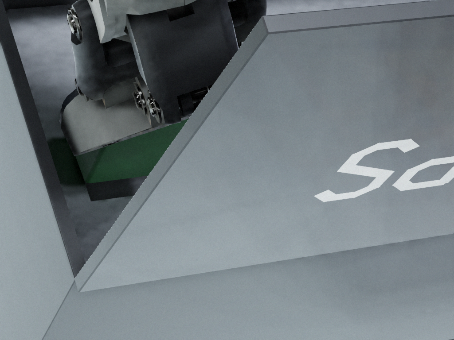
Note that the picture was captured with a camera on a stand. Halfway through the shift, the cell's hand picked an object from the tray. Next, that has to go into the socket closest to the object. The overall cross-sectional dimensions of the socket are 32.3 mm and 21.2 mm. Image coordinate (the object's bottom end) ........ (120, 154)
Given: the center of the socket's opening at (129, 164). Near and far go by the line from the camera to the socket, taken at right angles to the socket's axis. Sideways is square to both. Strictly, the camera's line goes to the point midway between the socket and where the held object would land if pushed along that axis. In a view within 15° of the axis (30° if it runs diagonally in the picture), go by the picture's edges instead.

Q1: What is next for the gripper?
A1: Swing the object's tail end 3.3 degrees towards the camera, pivoting on its bottom. Move the object 4.1 mm right and 1.1 mm towards the camera. Then guide it straight in.
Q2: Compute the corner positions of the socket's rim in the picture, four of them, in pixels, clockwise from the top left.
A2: (70, 141), (167, 129), (188, 188), (90, 201)
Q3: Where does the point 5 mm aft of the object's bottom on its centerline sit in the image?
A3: (125, 144)
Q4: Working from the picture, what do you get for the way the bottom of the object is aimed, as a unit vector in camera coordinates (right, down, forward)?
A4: [-0.32, 0.55, 0.77]
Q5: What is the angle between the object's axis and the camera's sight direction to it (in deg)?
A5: 38.7 degrees
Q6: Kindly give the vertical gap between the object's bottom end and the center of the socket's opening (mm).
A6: 1.0 mm
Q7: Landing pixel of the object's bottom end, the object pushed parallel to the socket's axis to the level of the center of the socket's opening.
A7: (119, 155)
